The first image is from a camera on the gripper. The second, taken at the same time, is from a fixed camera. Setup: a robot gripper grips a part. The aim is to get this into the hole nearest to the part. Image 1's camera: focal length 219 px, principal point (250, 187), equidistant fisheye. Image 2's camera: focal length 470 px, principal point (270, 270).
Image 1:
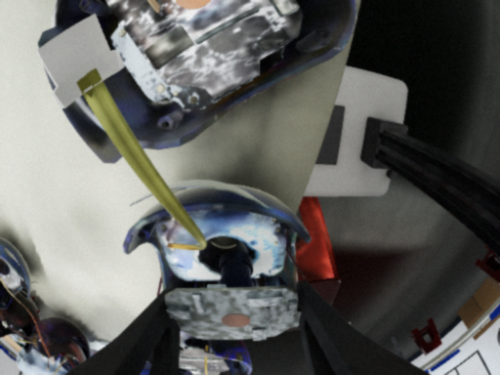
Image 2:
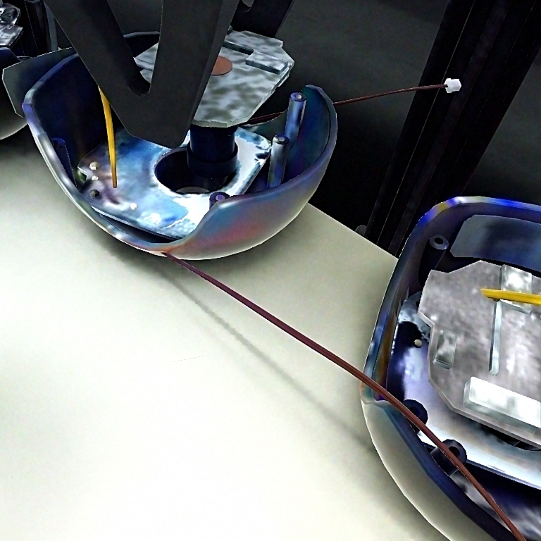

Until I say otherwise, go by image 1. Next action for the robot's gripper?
Move the part 5.9 mm left and 3.8 mm closer to the camera. Then push it straight in.
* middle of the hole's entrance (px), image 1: (223, 255)
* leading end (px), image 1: (236, 261)
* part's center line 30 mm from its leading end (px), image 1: (235, 313)
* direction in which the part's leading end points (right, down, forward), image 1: [-0.04, -0.43, 0.90]
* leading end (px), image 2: (212, 163)
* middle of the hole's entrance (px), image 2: (192, 169)
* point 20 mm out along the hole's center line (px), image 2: (191, 113)
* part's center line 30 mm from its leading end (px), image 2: (212, 76)
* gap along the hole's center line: 0.3 mm
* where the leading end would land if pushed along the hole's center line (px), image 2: (212, 164)
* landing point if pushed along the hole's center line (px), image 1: (236, 261)
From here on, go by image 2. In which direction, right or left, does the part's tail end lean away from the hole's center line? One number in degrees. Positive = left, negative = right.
+1
